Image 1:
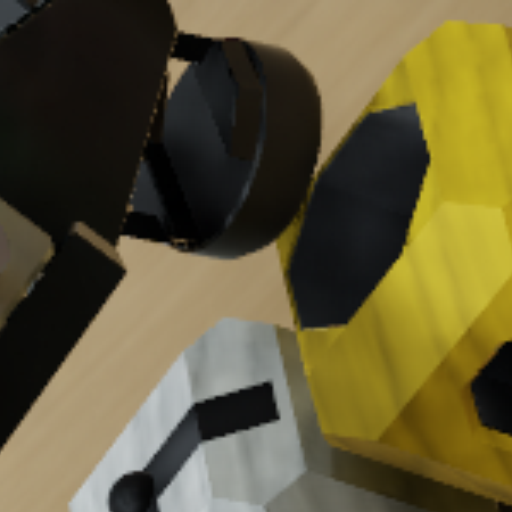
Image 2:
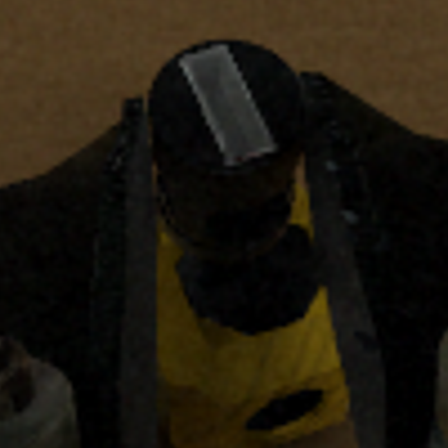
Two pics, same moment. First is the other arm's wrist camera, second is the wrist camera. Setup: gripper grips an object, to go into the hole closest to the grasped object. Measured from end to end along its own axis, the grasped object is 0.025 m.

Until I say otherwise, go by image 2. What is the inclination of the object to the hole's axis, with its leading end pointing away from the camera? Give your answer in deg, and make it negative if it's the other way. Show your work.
If it were straight, the object would be seen about 35° from end-on
It's seen about 26° from end-on
Its back end leans 35 - 26 = 9° closer to the camera, so its leading end points farther from the camera
So: 9
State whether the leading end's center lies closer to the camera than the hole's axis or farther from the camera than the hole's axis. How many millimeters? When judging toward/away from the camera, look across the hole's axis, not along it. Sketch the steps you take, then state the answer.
Image 2: leading end at [224, 207], hole at [251, 269]
Image 1: leading end at [270, 157], hole at [355, 216]
Let g be the gap along the axis, d the offset away from image 2's camera, and s the offset to the right in image 2
s ≈ -3.8 mm
In image 2 it looks 7.4 mm out along the axis: 0.53 g + 0.85 d + 0.02 s = 7.4
In image 1 it looks 7.8 mm out along the axis: 0.9 g + 0.25 d - 0.36 s = 7.8
Solving: g = 5.7 mm, d = 5.2 mm
So: farther, 5.2 mm
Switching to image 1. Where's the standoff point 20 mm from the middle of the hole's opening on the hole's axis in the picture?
[129, 138]
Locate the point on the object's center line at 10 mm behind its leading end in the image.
[157, 136]
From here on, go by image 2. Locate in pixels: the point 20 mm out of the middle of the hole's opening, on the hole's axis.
[259, 174]
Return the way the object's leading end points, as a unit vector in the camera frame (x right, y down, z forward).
[0.06, 0.50, 0.86]
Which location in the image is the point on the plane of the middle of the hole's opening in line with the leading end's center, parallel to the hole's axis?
[223, 233]
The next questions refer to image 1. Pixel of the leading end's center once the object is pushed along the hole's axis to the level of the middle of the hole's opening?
[333, 179]
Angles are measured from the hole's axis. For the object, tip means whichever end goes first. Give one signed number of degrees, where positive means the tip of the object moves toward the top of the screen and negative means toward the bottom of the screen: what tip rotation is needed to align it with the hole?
-7
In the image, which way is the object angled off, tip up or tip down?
Tip up
